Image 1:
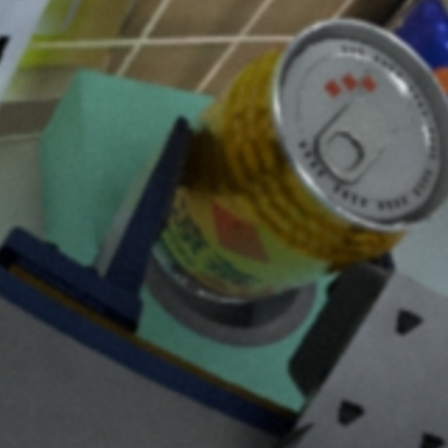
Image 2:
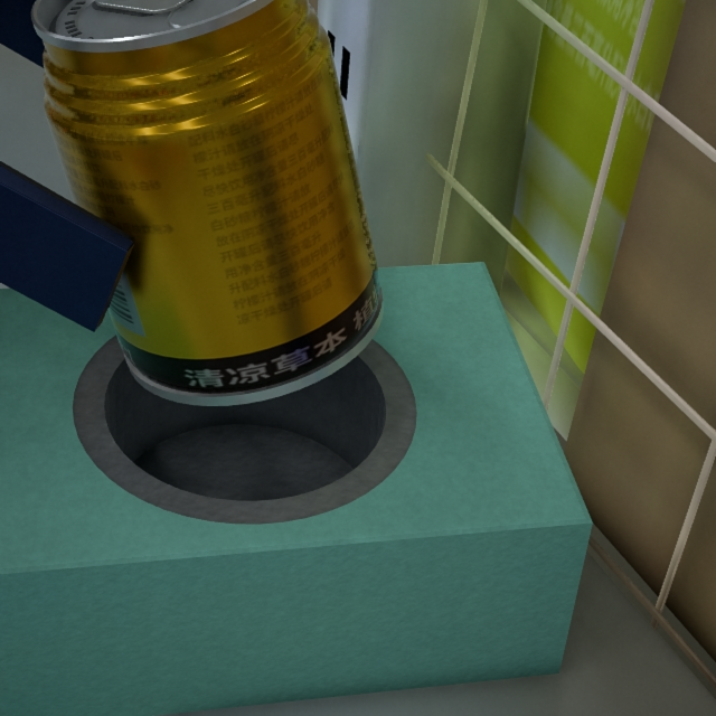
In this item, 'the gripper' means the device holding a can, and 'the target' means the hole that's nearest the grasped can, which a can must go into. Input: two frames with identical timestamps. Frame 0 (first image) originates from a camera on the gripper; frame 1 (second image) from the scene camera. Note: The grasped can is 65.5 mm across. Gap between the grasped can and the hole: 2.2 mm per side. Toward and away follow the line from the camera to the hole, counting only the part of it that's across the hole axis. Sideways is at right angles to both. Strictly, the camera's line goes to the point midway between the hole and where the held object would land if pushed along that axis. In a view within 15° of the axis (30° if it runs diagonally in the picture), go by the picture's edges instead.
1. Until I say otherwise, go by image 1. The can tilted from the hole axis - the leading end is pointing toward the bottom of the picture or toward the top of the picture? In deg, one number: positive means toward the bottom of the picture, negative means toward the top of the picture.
-6
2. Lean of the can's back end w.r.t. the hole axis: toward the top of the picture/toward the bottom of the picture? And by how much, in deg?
6° down
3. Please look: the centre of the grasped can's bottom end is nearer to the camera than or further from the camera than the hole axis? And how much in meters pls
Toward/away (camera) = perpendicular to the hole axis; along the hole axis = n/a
0.0052 m nearer
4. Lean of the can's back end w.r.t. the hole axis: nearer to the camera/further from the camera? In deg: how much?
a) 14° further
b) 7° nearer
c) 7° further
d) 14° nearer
d
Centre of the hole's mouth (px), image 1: (226, 243)
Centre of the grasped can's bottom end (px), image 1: (227, 215)
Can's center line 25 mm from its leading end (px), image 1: (258, 195)
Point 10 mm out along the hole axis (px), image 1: (240, 231)
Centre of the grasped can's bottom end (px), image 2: (254, 327)
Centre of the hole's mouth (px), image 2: (246, 402)
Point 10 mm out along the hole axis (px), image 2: (247, 371)
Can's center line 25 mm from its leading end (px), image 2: (231, 240)
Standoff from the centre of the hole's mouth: 0.0169 m
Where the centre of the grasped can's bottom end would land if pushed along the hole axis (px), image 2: (252, 379)
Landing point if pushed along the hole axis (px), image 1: (205, 235)
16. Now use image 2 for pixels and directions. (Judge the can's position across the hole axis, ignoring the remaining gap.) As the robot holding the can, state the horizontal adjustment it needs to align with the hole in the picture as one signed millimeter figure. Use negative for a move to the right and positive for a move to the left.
+1.4 mm
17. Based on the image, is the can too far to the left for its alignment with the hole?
No
